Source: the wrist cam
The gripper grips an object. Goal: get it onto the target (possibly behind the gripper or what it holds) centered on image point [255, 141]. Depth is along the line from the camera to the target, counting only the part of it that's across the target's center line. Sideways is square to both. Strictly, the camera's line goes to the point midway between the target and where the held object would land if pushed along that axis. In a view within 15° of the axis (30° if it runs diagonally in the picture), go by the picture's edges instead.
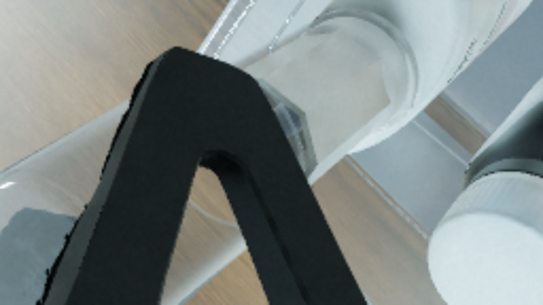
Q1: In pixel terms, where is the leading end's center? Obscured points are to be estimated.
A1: x=223, y=146
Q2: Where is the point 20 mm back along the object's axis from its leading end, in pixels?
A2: x=156, y=194
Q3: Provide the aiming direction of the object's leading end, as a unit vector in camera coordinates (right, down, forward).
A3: [0.58, -0.29, 0.76]
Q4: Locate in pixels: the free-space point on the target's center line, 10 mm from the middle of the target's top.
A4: x=227, y=161
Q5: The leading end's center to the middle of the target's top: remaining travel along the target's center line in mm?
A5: 12.0 mm
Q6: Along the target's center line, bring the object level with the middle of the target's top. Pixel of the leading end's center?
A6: x=258, y=123
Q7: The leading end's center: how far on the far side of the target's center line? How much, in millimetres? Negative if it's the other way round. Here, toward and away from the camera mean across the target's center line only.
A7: -3.0
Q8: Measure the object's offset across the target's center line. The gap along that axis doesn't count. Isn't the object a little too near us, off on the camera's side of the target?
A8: Yes
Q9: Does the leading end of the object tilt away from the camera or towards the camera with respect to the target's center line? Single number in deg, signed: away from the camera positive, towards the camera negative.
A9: 0
